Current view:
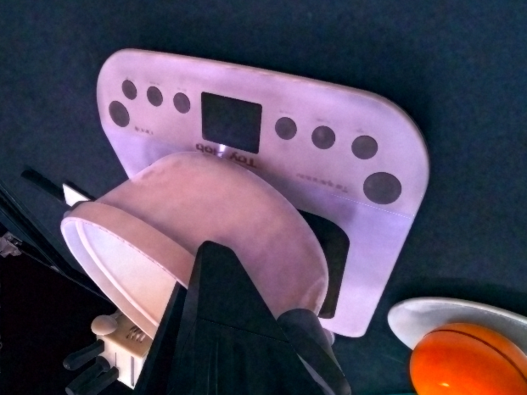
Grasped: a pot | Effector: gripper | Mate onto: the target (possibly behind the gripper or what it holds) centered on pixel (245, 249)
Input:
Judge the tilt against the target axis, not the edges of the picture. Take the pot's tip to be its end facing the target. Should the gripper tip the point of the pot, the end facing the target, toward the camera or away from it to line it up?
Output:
Toward the camera
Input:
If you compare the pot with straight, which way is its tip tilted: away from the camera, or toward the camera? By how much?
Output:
Away from the camera, 3 degrees
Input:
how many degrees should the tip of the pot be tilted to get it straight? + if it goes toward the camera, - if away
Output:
+3°
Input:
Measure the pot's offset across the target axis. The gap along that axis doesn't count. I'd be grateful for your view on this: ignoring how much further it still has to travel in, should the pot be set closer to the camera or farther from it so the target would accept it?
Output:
farther
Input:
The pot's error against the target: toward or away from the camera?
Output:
Toward
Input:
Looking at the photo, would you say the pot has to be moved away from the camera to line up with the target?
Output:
Yes
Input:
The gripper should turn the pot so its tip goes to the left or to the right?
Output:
So the tip goes to the left.
